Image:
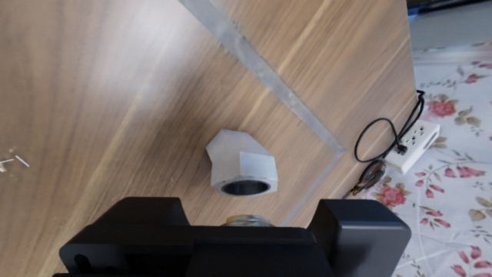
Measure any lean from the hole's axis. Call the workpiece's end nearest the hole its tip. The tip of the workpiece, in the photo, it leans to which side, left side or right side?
right
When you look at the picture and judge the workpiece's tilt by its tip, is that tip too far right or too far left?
The tip is too far right.
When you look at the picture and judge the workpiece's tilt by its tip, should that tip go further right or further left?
The tip should go further left.
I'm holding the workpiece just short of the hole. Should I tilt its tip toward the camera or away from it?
Toward the camera.
